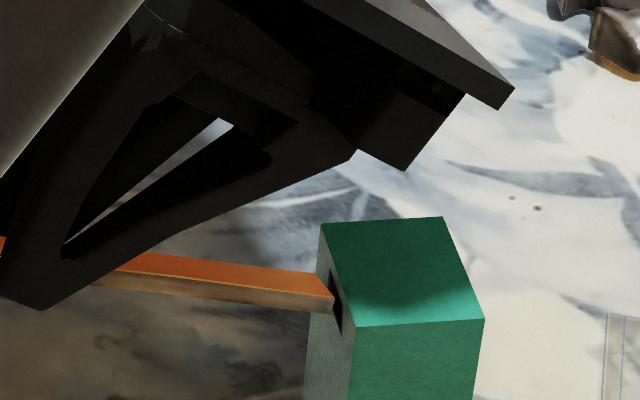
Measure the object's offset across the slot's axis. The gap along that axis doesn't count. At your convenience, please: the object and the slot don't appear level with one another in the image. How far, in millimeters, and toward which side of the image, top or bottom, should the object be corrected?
Toward the bottom, 2.3 mm
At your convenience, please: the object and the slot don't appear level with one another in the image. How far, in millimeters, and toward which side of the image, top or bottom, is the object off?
Toward the top, 2.3 mm
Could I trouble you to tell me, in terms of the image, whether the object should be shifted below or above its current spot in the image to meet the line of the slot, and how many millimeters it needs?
Below, 2.3 mm
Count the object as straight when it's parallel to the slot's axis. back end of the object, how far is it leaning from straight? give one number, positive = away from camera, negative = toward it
-27.9°
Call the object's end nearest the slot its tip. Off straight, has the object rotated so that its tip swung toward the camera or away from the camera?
Away from the camera
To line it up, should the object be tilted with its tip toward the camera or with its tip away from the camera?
Tilt it 27.9° with its tip toward the camera.
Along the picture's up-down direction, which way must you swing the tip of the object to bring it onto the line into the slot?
Upward
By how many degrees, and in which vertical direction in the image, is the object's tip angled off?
7.9° down
